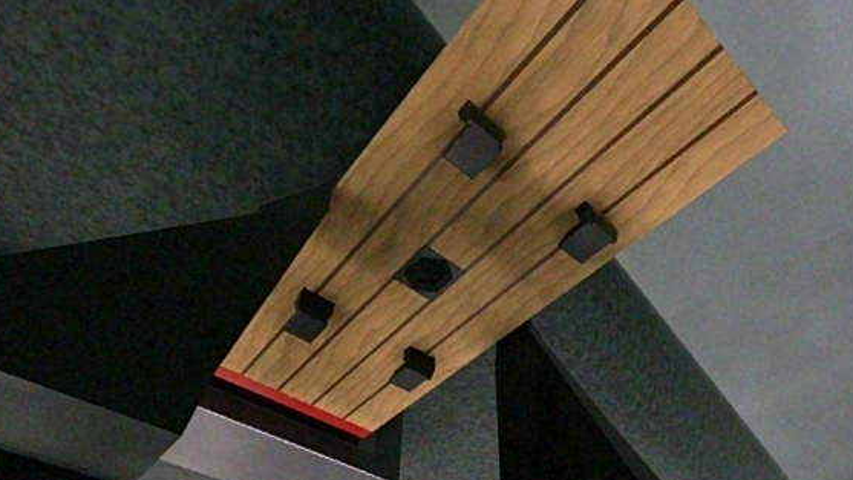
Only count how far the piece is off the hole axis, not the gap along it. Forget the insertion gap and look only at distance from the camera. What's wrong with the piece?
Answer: Too close to the camera.
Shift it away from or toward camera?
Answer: Away
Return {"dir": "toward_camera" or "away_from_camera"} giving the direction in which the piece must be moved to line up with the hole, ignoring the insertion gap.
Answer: {"dir": "away_from_camera"}
